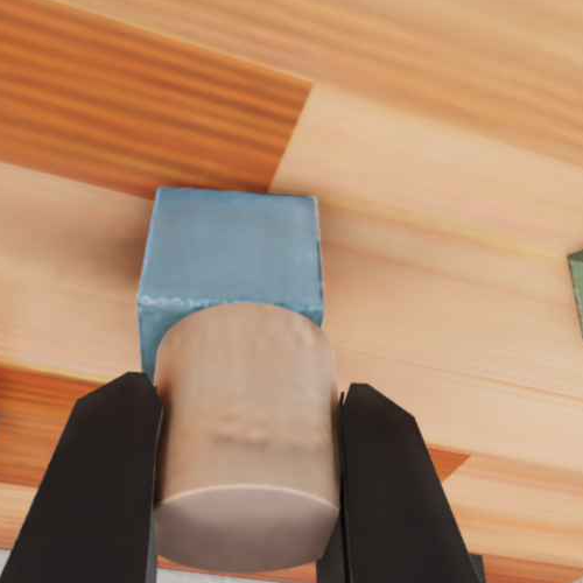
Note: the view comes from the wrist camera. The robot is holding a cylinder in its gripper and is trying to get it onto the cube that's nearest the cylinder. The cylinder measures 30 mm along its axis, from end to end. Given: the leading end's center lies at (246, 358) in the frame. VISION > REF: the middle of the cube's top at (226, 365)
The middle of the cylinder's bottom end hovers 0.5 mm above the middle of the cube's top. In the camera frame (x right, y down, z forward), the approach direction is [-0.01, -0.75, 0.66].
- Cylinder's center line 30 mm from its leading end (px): (244, 533)
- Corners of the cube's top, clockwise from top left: (133, 298), (326, 310), (301, 418), (142, 411)
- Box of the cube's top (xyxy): [133, 298, 326, 418]
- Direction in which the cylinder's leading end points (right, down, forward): [-0.02, -0.76, 0.65]
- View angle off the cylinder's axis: 53 degrees
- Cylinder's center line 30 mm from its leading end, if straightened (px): (241, 531)
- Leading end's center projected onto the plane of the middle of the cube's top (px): (246, 356)

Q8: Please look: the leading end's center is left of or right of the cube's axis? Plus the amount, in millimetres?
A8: Right, 3.2 mm

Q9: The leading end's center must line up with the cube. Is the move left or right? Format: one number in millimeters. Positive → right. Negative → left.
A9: -3.2

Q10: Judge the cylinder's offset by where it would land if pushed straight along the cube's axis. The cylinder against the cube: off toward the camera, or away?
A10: toward the camera
